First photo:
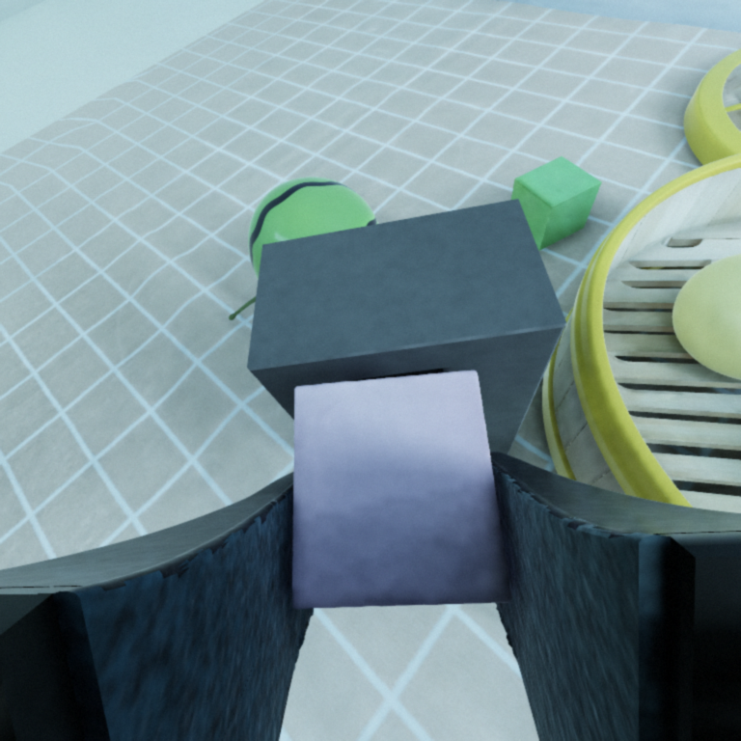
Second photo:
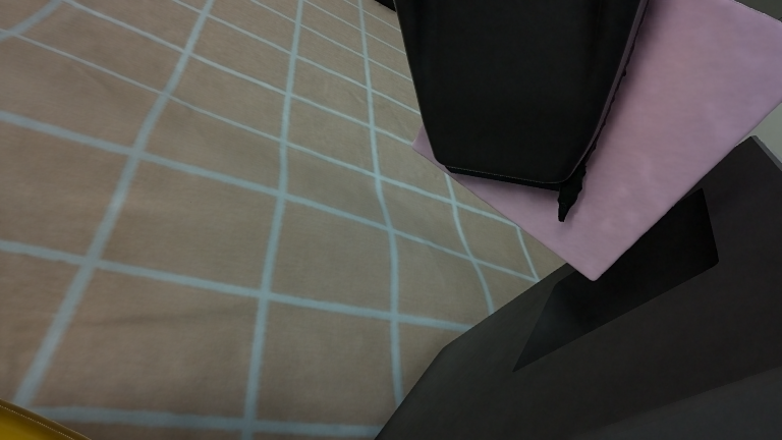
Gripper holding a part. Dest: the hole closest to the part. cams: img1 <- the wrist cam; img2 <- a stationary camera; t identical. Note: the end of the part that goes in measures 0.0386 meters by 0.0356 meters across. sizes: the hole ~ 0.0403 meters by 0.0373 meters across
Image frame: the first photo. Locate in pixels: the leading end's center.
(390, 399)
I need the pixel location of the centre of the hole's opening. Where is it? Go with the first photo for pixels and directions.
(391, 407)
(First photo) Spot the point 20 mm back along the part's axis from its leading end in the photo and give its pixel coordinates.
(397, 487)
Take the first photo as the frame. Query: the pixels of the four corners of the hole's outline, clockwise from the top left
(313, 385), (453, 366), (452, 424), (346, 436)
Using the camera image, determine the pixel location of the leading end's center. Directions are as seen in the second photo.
(693, 161)
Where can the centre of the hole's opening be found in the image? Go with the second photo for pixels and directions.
(609, 277)
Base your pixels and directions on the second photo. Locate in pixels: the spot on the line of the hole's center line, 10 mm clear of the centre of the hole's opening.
(572, 241)
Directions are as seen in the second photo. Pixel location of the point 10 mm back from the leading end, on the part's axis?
(637, 127)
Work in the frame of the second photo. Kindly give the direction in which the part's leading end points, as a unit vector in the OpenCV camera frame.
[0.73, 0.62, -0.28]
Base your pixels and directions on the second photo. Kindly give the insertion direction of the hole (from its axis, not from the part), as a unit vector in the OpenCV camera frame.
[0.67, 0.72, -0.15]
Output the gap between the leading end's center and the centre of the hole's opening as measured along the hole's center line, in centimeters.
0.95
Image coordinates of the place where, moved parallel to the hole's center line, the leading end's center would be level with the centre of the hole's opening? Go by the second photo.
(740, 203)
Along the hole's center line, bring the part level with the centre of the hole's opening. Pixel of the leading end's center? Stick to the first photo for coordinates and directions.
(387, 365)
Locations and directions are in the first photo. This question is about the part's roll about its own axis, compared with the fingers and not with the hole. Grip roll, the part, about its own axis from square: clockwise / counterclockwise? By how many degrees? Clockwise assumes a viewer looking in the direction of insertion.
1° counterclockwise
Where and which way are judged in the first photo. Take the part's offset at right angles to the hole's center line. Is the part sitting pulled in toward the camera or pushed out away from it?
Pulled in toward the camera, 25.0 mm.
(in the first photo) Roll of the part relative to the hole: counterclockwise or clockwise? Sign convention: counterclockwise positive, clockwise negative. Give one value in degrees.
-2
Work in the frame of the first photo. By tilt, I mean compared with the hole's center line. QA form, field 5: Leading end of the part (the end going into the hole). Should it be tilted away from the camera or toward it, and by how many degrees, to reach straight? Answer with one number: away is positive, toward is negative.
10°
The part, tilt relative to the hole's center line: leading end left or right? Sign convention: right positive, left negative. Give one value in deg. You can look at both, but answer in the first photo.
+1
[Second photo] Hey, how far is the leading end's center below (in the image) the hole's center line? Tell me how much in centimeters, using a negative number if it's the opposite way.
-2.35
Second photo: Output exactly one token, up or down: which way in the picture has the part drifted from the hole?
up
